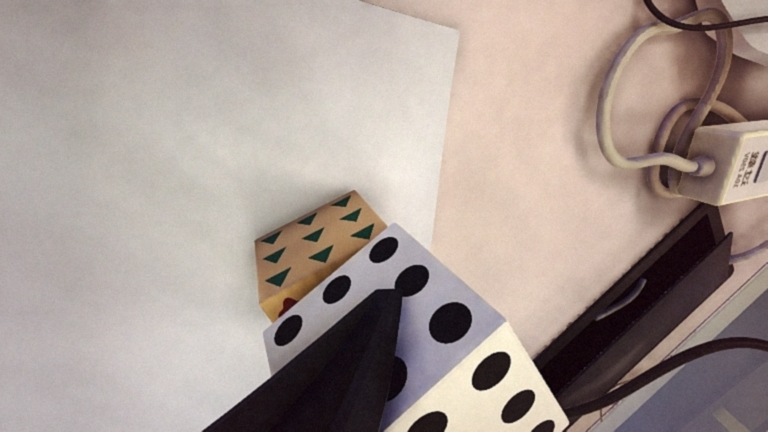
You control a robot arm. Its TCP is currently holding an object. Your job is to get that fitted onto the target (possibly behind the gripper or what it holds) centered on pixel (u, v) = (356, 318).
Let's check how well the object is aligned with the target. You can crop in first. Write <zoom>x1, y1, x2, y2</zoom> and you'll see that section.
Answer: <zoom>140, 52, 520, 432</zoom>
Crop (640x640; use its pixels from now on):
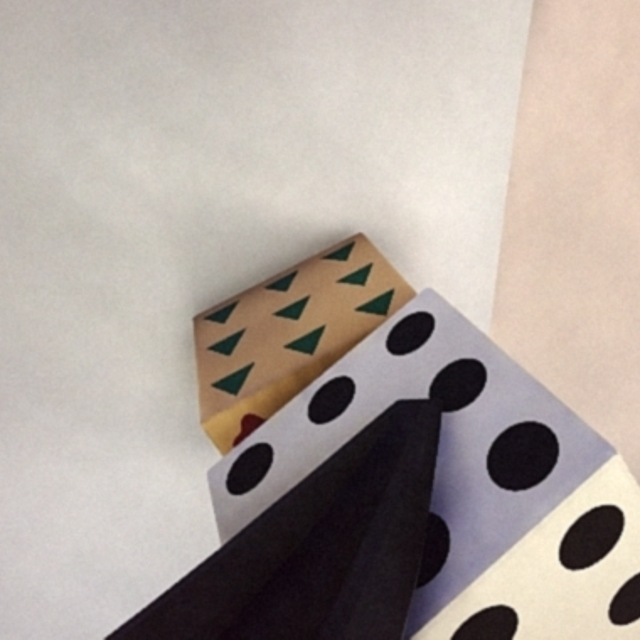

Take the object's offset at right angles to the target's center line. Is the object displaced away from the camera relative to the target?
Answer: No

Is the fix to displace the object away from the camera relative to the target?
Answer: Yes

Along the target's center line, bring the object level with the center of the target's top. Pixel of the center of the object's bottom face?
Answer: (374, 417)

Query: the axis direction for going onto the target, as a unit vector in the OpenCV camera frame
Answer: [-0.33, -0.36, 0.87]

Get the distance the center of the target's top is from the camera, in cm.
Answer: 16.1 cm

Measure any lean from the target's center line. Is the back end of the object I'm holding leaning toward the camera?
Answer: No.

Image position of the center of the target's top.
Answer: (365, 449)

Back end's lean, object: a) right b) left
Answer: a

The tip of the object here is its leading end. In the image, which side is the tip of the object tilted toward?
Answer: Left

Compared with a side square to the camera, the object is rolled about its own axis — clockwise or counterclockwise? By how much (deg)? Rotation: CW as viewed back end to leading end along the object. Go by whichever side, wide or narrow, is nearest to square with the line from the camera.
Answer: 9° counterclockwise

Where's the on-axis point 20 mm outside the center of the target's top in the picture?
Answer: (389, 504)

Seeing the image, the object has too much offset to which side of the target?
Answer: The right

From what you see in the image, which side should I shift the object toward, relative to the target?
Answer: The left

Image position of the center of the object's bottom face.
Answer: (392, 451)

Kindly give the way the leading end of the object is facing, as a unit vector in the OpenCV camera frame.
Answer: [-0.40, -0.36, 0.84]

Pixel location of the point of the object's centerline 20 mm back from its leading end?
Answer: (430, 512)

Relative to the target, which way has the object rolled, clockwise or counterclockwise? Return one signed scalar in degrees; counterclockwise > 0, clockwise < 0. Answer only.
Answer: +12

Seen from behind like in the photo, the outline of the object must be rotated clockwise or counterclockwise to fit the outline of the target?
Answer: clockwise

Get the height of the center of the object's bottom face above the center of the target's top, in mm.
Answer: 14

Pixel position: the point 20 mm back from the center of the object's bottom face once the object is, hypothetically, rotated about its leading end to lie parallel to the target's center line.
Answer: (423, 513)
